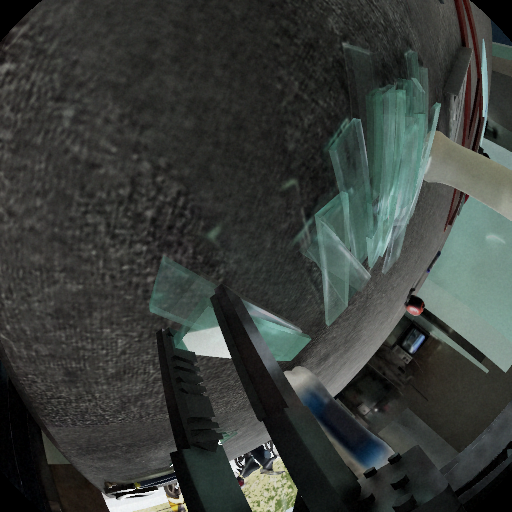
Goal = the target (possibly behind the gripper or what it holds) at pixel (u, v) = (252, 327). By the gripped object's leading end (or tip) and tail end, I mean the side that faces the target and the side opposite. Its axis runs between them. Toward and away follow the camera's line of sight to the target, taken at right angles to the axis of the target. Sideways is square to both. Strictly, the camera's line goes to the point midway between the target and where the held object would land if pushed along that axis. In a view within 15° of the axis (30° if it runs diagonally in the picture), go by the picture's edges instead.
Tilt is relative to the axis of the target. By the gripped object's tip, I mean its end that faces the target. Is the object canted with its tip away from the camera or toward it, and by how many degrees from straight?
Tip toward the camera, 4°
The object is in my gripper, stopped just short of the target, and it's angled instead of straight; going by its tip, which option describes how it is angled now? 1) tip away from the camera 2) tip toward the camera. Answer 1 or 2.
2
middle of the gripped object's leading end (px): (263, 340)
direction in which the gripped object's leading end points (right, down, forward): [-0.58, -0.53, 0.62]
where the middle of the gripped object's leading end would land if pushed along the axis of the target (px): (252, 327)
